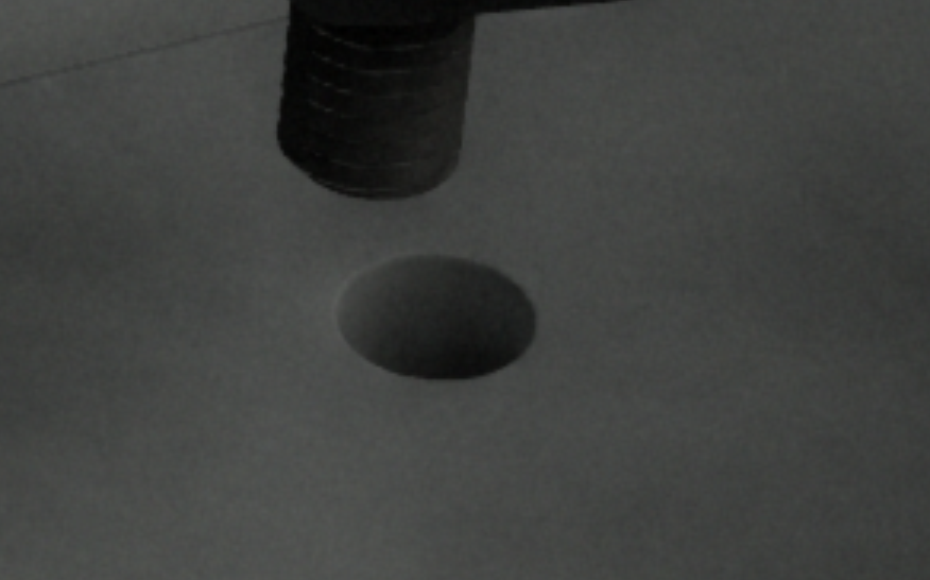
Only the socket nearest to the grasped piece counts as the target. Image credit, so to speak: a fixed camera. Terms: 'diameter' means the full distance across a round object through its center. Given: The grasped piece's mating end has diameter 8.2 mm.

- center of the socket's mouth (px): (435, 315)
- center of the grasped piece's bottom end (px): (368, 148)
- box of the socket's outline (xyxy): [338, 253, 532, 377]
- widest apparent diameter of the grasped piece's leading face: 185 px
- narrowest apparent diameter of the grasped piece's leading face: 110 px
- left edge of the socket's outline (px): (337, 307)
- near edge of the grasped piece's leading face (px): (363, 204)
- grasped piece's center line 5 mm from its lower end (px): (377, 57)
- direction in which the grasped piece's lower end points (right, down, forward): [-0.06, 0.81, 0.58]
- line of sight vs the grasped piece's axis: 53°
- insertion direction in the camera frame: [-0.03, 0.79, 0.61]
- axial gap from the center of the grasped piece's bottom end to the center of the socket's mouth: 13.8 mm
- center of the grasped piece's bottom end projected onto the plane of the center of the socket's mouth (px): (350, 389)
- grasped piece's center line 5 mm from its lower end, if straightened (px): (374, 59)
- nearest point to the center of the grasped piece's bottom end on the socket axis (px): (455, 75)
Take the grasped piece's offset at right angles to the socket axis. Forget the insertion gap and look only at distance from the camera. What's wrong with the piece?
Too close to the camera.
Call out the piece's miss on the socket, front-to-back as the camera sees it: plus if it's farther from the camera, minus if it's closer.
-5.8 mm
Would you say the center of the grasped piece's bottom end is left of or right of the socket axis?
left
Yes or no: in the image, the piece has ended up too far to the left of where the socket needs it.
Yes
